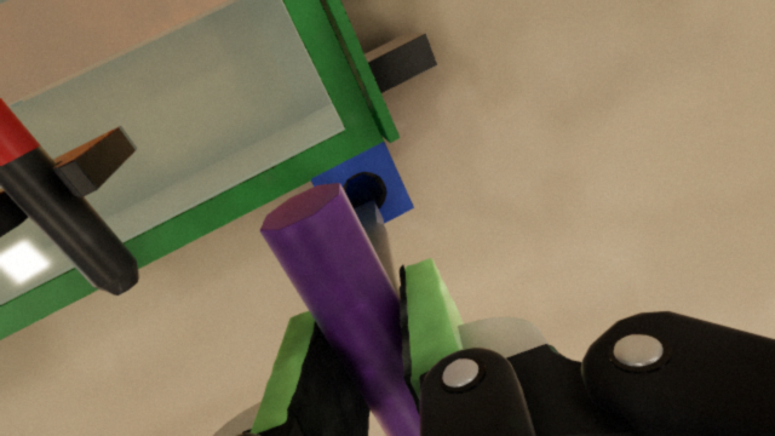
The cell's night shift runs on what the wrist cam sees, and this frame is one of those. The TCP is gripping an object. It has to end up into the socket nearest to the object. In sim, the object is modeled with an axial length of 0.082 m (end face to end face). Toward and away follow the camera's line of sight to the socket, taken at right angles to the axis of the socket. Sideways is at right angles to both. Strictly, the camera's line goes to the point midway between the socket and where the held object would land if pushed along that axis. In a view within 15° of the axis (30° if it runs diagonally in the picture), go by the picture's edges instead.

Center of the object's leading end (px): (367, 211)
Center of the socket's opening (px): (364, 194)
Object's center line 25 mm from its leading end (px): (370, 242)
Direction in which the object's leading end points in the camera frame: [-0.07, -0.38, 0.92]
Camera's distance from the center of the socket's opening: 16.2 cm
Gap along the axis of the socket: 2.5 mm
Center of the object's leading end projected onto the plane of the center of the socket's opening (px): (366, 208)
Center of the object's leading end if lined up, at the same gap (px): (365, 196)
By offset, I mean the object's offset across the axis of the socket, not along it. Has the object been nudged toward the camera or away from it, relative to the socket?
Away from it
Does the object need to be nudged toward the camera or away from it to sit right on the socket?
Toward it
